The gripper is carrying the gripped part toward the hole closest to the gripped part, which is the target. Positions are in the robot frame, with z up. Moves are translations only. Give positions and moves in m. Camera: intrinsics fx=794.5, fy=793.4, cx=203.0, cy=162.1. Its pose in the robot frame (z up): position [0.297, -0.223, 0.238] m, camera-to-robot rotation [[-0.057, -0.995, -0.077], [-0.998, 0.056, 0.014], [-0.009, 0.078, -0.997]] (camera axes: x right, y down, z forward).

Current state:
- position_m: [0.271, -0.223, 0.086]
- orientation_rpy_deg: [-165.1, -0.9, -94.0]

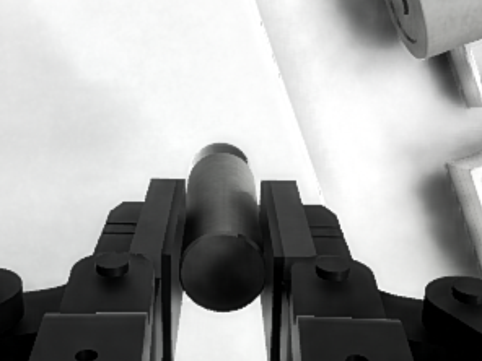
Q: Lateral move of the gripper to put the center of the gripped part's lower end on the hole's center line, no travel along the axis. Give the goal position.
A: [0.271, -0.223, 0.086]
